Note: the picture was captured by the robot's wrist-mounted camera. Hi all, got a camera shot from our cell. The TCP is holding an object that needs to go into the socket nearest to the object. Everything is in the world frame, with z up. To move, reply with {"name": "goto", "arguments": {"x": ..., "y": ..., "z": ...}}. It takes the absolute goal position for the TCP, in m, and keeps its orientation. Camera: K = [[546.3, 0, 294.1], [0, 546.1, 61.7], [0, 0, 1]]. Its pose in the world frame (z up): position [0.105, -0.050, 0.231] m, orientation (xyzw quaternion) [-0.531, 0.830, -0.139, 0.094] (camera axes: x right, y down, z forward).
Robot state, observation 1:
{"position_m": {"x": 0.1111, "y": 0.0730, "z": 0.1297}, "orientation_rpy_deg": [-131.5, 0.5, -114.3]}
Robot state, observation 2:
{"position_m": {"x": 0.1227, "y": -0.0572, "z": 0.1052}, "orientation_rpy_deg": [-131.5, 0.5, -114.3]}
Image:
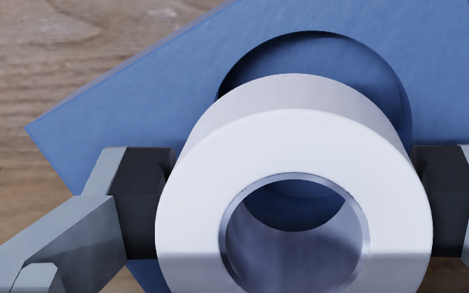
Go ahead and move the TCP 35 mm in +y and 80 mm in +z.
{"name": "goto", "arguments": {"x": 0.1227, "y": -0.0222, "z": 0.1852}}

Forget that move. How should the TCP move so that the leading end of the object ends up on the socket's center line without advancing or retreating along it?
{"name": "goto", "arguments": {"x": 0.1250, "y": -0.0637, "z": 0.1081}}

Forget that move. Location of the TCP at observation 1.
{"x": 0.1111, "y": 0.0730, "z": 0.1297}

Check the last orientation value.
[-131.5, 0.5, -114.3]
